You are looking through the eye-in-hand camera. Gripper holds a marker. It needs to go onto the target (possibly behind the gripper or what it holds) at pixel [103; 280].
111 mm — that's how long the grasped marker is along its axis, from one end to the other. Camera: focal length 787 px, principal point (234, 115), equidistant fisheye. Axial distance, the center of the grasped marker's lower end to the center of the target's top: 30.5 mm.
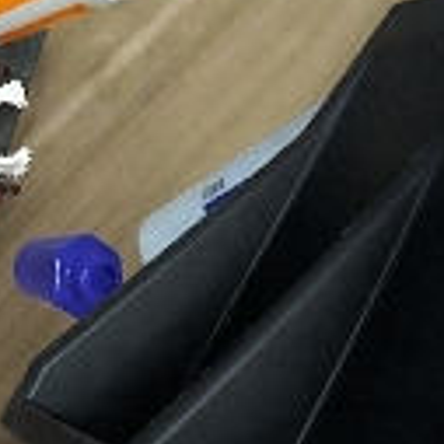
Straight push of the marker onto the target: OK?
Not yet. Swing the marker's tail end 28.6 deg toward the bottom of the picture and 8.1 deg toward the viewer, pivoting on its leading end. Move the marker 6.2 mm toward the bottom of the picture and 4.6 mm away from the viewer. Then push it straight on.
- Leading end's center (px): (174, 258)
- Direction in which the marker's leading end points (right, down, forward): [-0.72, 0.51, 0.47]
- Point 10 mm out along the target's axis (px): (128, 284)
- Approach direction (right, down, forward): [-0.66, 0.08, 0.75]
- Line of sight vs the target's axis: 32.1 deg
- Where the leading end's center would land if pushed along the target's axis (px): (88, 249)
